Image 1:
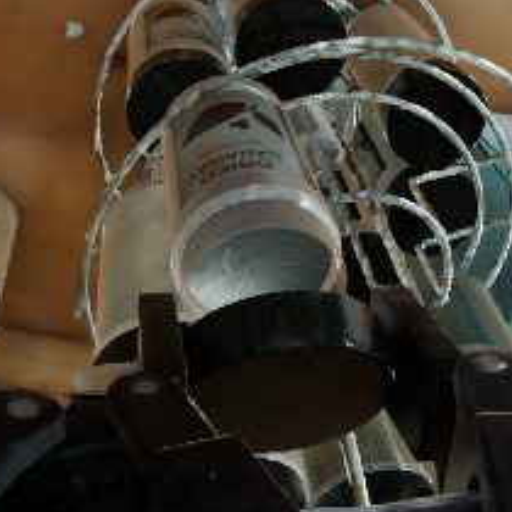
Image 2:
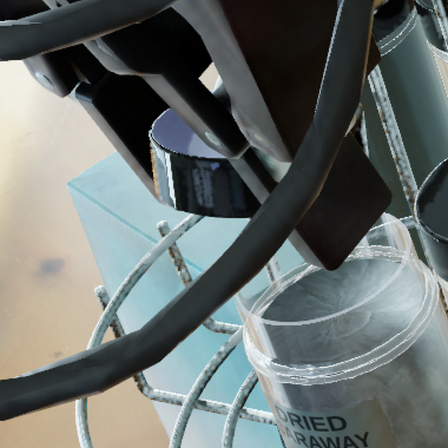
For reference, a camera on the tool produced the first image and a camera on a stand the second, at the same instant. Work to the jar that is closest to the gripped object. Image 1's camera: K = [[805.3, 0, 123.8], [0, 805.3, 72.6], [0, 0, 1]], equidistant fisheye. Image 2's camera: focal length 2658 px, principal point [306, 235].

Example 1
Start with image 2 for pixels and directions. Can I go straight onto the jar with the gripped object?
No. Swing the gripped object's tail end 13° left and 9° to the near side, pivoting on its leading end. Move the gripped object 5 mm right and 5 mm to the far side. Then slide it straight on.

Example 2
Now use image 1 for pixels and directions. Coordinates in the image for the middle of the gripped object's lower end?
[277, 353]

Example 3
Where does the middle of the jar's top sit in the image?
[265, 294]

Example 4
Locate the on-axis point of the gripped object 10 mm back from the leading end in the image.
[283, 395]

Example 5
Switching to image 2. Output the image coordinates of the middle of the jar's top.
[321, 265]

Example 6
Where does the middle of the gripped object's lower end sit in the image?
[262, 176]

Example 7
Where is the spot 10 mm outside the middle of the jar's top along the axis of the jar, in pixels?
[306, 227]

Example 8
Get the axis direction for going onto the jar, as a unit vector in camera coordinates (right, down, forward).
[0.30, 0.79, 0.54]

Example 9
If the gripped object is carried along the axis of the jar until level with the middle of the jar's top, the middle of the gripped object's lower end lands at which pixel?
[304, 286]

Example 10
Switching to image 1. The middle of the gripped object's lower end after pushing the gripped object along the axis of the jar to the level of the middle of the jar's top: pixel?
[258, 271]

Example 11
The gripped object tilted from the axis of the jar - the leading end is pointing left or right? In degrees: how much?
right, 3°

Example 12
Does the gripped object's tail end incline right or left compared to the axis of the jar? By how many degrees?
left, 3°
